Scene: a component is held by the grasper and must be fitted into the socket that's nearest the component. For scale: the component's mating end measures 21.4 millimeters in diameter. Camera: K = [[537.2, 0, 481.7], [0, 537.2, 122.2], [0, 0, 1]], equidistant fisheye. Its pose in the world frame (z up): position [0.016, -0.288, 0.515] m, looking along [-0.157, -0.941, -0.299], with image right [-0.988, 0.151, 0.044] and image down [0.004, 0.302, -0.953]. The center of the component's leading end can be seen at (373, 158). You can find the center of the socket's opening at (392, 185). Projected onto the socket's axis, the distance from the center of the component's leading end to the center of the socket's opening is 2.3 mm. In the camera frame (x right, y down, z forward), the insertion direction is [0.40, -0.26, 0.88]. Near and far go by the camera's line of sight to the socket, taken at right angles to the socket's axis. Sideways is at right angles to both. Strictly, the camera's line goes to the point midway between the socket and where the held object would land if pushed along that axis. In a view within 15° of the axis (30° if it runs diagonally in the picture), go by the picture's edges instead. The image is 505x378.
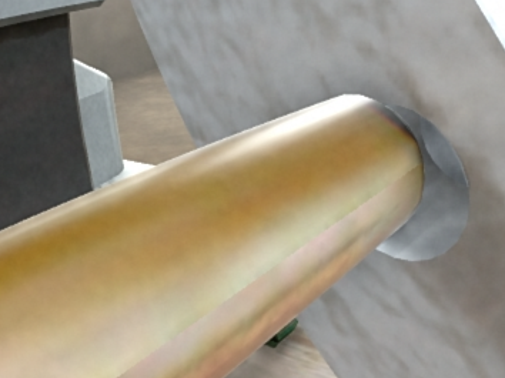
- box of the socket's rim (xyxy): [325, 102, 469, 260]
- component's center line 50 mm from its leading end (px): (66, 336)
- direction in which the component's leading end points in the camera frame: [0.40, -0.27, 0.88]
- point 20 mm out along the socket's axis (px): (306, 241)
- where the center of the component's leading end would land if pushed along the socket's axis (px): (381, 153)

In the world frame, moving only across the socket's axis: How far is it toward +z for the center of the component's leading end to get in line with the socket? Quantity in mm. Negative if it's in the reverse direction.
-4.9

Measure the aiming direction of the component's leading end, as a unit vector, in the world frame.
[-0.53, -0.85, 0.01]

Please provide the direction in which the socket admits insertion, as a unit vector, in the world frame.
[-0.54, -0.84, 0.00]

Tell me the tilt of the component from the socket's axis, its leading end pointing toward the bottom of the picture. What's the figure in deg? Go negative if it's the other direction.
0

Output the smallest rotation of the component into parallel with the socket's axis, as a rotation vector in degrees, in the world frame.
[0, 0, 0]
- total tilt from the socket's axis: 0 deg
